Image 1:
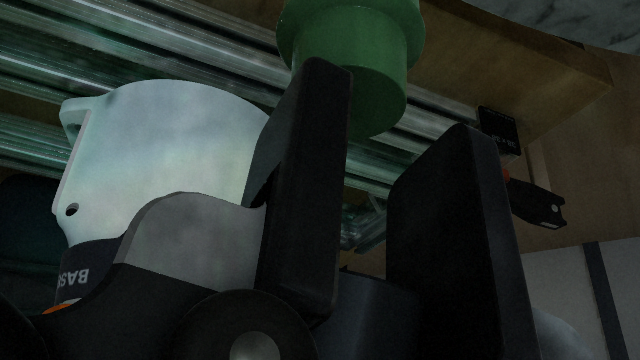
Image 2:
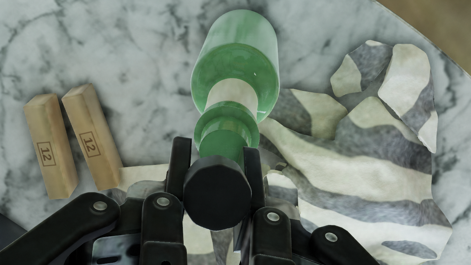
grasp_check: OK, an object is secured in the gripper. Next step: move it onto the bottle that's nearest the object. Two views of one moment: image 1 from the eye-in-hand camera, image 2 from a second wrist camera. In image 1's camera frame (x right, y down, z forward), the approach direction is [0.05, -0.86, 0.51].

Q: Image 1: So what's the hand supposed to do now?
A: Tilt the object's rear end 11° right and 9° to the near side, pivoting on its leading end. Move the object 1.7 mm to the near side. Then push it straight on.
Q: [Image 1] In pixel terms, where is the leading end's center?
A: [345, 282]
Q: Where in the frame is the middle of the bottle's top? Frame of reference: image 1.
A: [347, 107]
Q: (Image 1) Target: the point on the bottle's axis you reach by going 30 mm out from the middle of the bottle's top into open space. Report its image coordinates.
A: [342, 275]
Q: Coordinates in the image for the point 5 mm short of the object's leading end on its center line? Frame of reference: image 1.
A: [337, 318]
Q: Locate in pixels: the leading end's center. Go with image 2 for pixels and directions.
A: [214, 186]
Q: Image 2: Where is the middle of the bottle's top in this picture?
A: [224, 152]
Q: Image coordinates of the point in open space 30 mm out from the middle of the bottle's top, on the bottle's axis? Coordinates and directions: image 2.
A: [217, 189]
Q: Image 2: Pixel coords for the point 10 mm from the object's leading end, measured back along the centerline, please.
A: [216, 194]
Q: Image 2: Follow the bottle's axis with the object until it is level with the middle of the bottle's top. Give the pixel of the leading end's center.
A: [221, 149]
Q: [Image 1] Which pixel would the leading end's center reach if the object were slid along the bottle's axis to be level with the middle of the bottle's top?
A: [349, 113]
